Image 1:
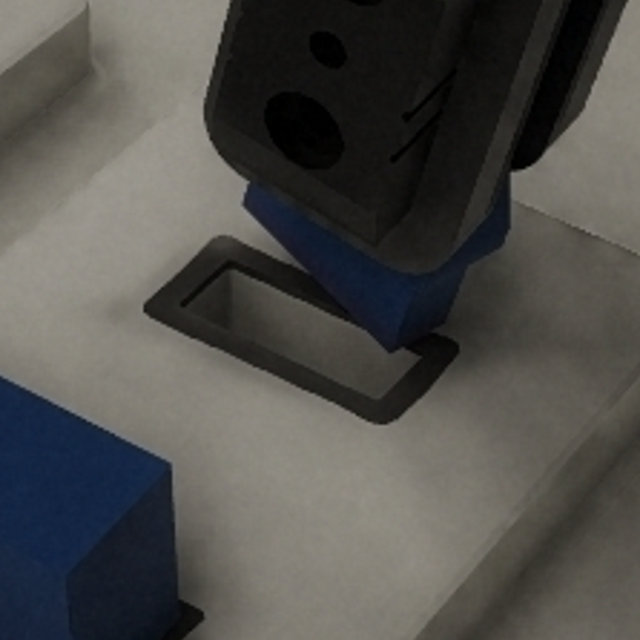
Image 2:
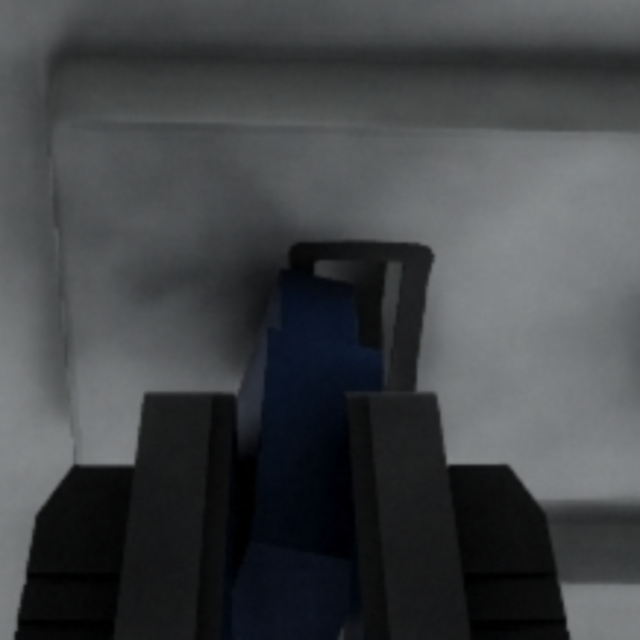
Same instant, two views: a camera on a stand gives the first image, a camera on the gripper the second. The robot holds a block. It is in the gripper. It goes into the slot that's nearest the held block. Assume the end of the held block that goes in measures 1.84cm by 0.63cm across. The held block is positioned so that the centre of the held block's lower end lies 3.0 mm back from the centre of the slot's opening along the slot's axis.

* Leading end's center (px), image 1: [342, 263]
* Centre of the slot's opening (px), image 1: [301, 328]
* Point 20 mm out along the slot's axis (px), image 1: [310, 131]
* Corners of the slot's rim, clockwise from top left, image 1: [175, 306], [229, 257], [429, 350], [378, 402]
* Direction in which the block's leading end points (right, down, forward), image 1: [-0.25, 0.67, 0.70]
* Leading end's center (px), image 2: [287, 360]
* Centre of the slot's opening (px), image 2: [352, 334]
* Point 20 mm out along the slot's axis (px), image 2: [360, 538]
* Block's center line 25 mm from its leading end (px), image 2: [291, 582]
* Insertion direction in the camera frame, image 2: [-0.01, -0.70, 0.71]
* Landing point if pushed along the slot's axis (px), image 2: [287, 332]
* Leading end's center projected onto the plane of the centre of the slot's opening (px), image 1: [341, 291]

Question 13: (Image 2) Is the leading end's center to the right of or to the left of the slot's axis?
Left

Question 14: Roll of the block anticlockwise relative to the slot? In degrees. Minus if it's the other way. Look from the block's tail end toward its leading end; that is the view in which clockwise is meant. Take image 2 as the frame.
-13

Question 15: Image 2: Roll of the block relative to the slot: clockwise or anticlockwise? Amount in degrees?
Clockwise, 13°

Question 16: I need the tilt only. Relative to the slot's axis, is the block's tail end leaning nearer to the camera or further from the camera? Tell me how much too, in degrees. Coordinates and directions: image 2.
Nearer, 13°

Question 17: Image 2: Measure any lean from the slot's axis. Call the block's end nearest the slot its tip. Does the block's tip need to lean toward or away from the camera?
It needs to lean toward the camera.
